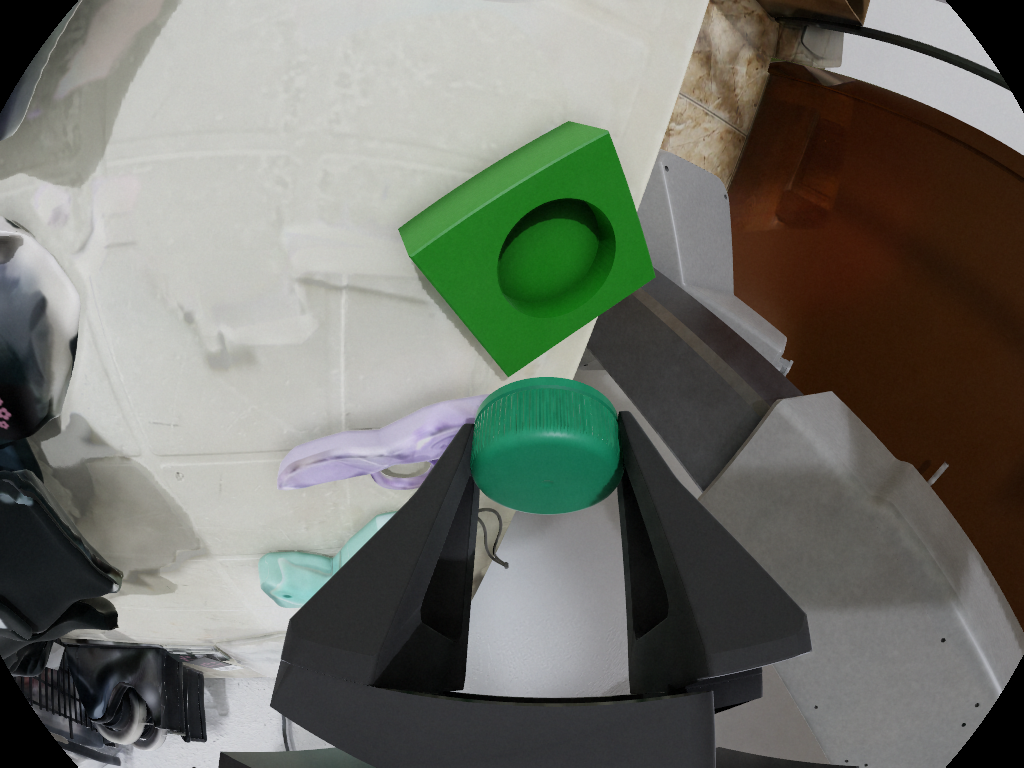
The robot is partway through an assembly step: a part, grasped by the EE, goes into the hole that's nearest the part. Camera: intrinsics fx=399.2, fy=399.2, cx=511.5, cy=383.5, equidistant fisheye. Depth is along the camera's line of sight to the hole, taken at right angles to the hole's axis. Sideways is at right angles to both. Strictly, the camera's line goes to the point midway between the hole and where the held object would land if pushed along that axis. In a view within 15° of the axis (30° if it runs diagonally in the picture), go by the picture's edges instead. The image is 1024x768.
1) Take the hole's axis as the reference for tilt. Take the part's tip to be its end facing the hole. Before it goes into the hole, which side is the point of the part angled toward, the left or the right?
It's angled toward the right.
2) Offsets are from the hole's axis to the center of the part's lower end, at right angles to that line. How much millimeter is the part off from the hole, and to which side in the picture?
36.4 mm to the left
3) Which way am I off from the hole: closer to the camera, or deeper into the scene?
Deeper into the scene.
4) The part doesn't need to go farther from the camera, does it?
No, it doesn't.
